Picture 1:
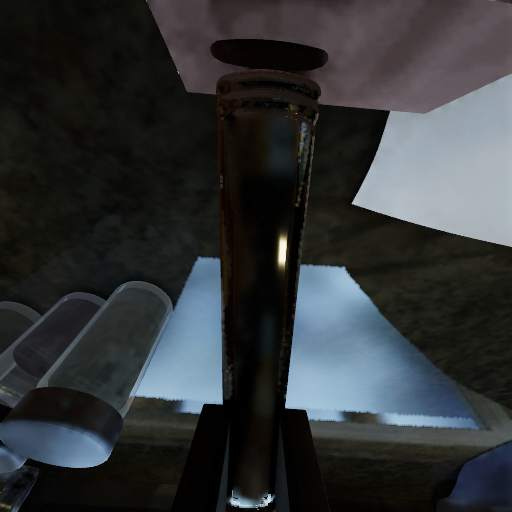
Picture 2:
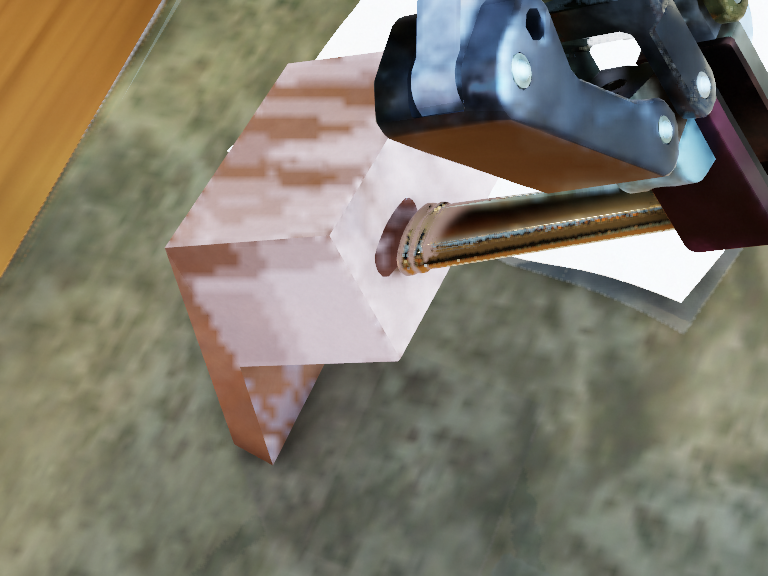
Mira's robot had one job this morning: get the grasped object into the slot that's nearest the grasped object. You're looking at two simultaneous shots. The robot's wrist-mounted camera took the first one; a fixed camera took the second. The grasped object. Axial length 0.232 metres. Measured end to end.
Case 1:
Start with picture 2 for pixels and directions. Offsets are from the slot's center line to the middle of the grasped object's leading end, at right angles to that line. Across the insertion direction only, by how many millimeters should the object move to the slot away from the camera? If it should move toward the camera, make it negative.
-1.4 mm
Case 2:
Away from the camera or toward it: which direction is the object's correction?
Toward the camera.
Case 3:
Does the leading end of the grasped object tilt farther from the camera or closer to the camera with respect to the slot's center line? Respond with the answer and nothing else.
farther
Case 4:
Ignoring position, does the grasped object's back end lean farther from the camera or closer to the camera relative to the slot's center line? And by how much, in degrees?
2° closer
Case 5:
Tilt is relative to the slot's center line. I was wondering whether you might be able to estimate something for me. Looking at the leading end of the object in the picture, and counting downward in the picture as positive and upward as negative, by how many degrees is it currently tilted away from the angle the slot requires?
+4°
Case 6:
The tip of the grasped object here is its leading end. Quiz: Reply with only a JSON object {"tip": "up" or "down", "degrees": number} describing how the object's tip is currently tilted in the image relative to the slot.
{"tip": "down", "degrees": 4}
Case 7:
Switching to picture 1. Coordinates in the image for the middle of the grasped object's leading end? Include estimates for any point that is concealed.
(269, 76)
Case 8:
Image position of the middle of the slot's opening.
(269, 56)
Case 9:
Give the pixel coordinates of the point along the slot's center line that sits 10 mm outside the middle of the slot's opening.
(266, 113)
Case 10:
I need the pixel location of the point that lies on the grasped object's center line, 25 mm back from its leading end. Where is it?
(263, 203)
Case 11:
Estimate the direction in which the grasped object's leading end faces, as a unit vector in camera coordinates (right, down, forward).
[0.04, -0.99, -0.14]
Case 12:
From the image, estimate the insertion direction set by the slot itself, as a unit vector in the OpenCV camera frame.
[0.05, -0.98, -0.21]
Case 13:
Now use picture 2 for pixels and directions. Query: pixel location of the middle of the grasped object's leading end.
(410, 240)
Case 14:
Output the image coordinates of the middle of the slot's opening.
(396, 237)
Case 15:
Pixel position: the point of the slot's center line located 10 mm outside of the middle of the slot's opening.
(433, 234)
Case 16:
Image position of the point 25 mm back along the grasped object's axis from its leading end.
(500, 227)
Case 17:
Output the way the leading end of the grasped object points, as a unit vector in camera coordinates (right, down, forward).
[-0.79, 0.11, 0.60]
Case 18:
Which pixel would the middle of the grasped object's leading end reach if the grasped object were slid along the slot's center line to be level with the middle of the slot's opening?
(400, 241)
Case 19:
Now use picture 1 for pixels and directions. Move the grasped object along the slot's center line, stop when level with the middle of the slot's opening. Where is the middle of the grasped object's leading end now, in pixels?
(270, 61)
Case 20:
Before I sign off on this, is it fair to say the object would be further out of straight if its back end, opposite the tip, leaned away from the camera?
No
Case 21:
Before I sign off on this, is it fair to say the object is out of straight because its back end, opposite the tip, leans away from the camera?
No
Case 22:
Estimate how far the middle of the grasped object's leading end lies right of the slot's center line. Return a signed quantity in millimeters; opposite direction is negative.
0.2
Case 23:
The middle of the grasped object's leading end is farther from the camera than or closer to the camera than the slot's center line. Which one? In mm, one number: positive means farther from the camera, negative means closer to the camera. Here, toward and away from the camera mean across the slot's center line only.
1.7
